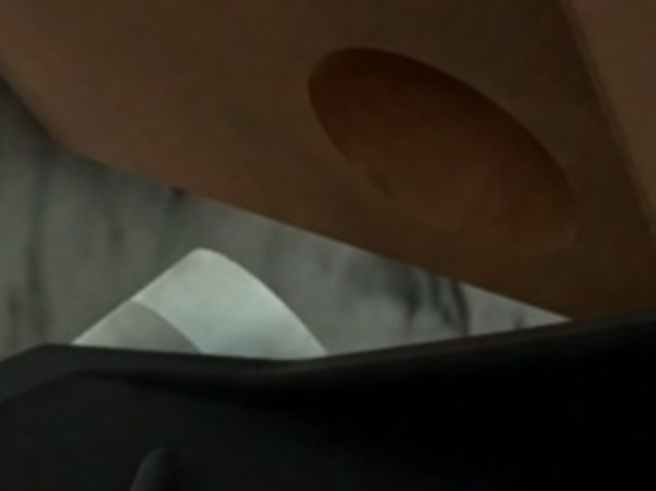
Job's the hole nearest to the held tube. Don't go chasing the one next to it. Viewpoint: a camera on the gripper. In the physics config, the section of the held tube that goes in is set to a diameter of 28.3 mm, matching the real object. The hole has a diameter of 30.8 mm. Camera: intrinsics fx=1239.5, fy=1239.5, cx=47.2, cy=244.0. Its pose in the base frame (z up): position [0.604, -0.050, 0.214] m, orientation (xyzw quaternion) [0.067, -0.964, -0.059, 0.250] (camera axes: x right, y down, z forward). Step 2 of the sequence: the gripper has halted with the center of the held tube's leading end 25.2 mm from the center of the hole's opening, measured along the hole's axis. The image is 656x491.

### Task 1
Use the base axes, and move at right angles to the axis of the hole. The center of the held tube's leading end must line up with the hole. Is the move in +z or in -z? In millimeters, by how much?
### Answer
+z, 5.8 mm
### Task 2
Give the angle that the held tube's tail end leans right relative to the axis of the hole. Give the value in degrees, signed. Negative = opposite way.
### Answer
-13
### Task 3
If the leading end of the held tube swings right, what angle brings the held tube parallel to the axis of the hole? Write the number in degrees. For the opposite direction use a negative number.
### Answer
-13
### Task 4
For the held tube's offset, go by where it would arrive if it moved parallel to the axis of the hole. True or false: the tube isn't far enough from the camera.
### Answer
False
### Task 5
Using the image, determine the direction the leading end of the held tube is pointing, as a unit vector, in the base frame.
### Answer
[-0.72, -0.69, 0.12]
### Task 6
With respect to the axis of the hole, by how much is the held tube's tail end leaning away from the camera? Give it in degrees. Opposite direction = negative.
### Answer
-2
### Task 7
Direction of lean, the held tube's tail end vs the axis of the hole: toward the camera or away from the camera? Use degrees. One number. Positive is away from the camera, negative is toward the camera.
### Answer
-2
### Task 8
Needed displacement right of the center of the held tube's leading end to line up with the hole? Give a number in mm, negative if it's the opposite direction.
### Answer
0.4
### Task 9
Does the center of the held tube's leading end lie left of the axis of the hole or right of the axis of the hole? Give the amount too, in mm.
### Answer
Left, 0.4 mm
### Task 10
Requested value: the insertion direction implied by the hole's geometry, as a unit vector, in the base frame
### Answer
[-0.57, -0.82, 0.00]
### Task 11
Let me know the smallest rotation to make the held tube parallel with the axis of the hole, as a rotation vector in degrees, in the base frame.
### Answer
[6, -4, 11]
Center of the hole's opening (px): (435, 155)
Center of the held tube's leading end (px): (276, 358)
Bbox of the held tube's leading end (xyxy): [187, 249, 375, 466]
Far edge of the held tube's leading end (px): (254, 386)
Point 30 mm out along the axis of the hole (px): (262, 384)
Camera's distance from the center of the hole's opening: 13.2 cm
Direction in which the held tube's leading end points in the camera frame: [0.79, -0.59, 0.20]
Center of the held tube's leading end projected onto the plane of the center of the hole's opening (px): (413, 177)
